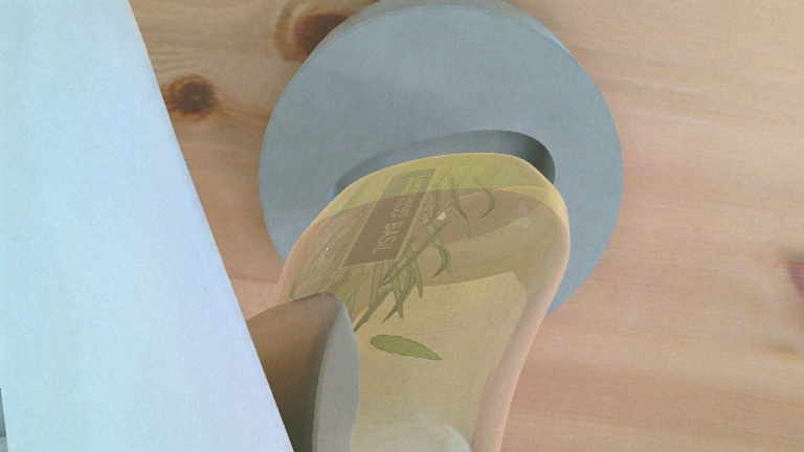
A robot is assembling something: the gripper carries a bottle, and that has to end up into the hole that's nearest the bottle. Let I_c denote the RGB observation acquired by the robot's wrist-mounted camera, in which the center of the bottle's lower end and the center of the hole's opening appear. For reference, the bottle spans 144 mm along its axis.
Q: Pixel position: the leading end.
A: (442,212)
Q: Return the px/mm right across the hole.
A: 3.0
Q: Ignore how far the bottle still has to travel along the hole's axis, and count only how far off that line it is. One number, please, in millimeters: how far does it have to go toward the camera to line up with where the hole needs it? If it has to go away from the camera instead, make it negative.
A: -4.5 mm
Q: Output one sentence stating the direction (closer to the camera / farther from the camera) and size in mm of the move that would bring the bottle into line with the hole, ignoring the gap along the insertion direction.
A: Move it 4.5 mm farther from the camera.
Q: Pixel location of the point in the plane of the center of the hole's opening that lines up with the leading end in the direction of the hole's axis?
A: (441,179)
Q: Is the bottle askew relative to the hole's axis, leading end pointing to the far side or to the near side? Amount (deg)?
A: near side, 3 deg
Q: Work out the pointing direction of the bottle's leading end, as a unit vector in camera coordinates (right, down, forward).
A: [0.21, -0.42, 0.88]
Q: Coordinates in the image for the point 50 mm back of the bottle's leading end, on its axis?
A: (407,295)
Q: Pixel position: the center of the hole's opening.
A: (439,191)
